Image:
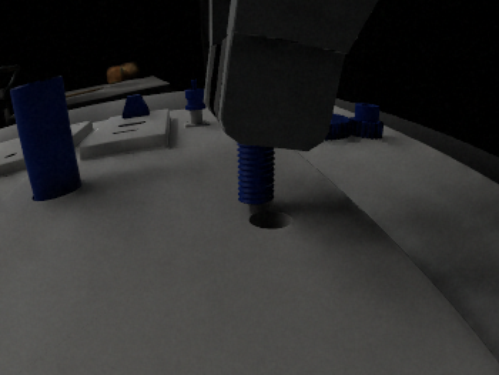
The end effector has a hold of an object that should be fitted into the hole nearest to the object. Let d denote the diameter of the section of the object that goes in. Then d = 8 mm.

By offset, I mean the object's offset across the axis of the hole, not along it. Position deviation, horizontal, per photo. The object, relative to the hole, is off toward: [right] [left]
Left

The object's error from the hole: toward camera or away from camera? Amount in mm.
Away from camera, 6.7 mm.
